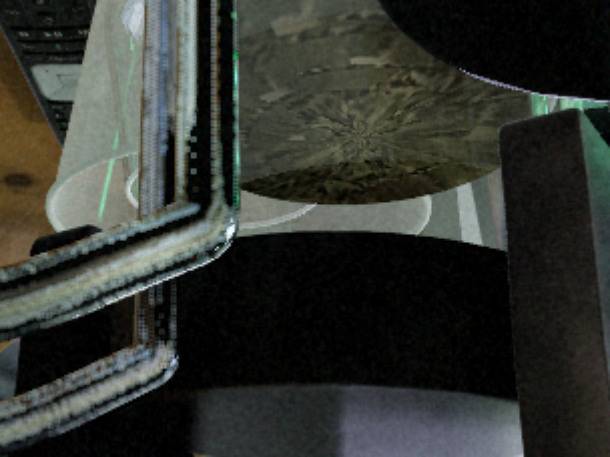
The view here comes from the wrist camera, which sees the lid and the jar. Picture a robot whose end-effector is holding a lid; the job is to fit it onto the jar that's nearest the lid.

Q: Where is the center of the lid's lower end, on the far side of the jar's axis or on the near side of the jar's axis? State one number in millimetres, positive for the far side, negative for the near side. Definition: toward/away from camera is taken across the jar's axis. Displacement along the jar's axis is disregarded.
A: +1.7

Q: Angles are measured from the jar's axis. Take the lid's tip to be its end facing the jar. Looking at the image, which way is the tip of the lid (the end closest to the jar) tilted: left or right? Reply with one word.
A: right

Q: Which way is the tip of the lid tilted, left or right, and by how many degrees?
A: Right, 3 degrees

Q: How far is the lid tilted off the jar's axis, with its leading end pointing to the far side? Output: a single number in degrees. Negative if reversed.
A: -2

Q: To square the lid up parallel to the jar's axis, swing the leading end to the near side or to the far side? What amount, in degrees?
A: Far side, 2 degrees

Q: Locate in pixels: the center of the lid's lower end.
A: [343, 305]

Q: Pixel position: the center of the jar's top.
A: [360, 137]

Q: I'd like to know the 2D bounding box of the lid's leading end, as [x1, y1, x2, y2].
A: [115, 228, 576, 359]

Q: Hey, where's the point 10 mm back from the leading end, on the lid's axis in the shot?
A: [342, 407]

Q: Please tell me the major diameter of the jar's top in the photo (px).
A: 356 px

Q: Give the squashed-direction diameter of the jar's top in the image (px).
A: 156 px

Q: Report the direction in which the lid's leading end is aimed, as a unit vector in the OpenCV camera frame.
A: [0.03, -0.90, 0.44]

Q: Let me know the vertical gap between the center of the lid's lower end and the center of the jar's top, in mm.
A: 17.7 mm

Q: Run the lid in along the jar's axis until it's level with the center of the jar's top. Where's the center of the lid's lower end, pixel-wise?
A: [335, 145]

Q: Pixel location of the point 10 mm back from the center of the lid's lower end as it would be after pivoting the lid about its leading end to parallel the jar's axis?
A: [348, 407]
